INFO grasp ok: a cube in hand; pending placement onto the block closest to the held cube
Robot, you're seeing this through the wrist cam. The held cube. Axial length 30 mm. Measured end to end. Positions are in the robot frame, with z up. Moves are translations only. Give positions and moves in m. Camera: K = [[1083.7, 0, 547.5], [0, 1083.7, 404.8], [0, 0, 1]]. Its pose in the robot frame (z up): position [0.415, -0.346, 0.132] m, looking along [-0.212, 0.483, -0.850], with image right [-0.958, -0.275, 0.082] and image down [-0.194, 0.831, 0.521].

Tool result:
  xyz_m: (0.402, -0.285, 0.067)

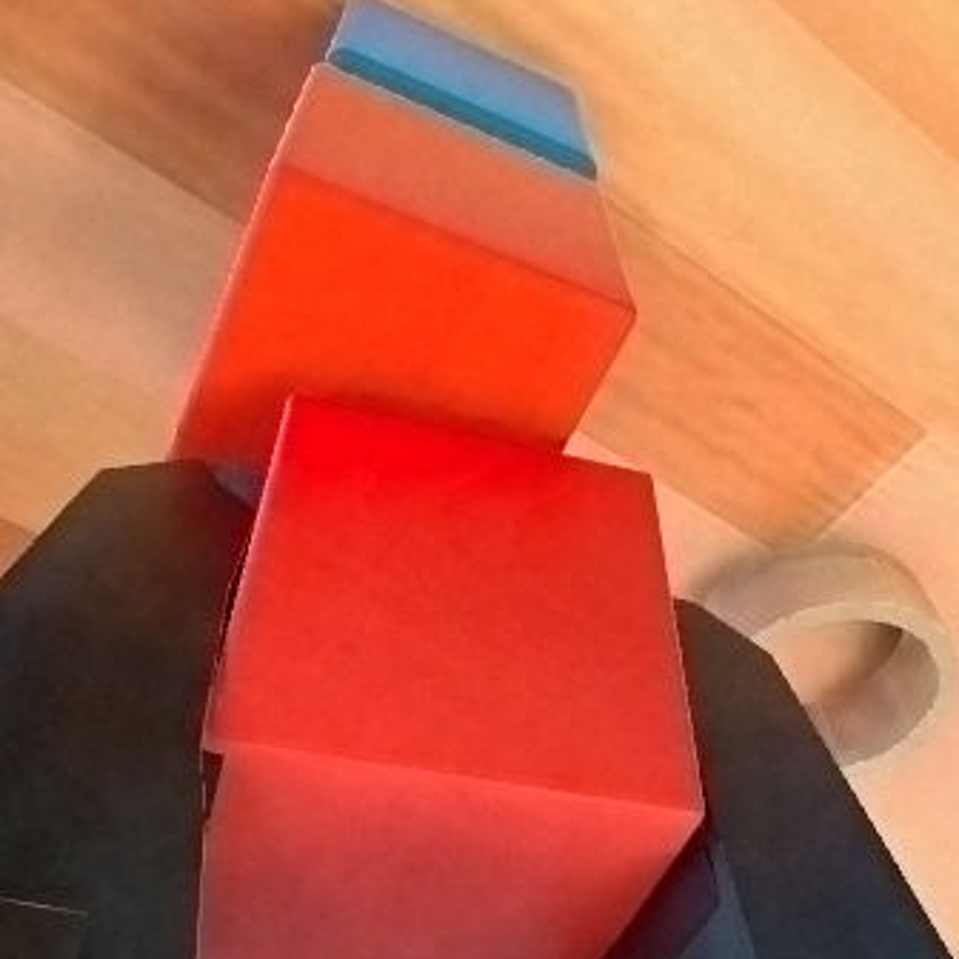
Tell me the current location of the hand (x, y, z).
(0.402, -0.285, 0.067)
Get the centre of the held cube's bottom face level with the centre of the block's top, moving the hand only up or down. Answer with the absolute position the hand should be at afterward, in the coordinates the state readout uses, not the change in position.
(0.402, -0.285, 0.065)
